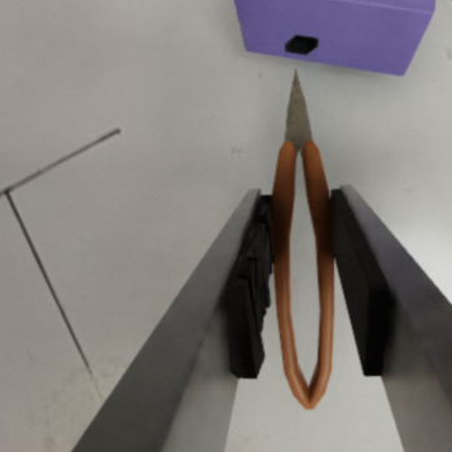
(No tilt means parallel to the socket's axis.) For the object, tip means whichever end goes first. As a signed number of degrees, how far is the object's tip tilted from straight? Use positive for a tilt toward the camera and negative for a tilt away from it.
+8°

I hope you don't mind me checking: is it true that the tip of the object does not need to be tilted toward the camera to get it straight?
Yes

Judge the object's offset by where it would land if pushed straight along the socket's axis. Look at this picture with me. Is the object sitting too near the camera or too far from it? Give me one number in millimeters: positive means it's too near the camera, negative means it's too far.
+1.6 mm

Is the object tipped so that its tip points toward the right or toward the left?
Its tip points toward the left.
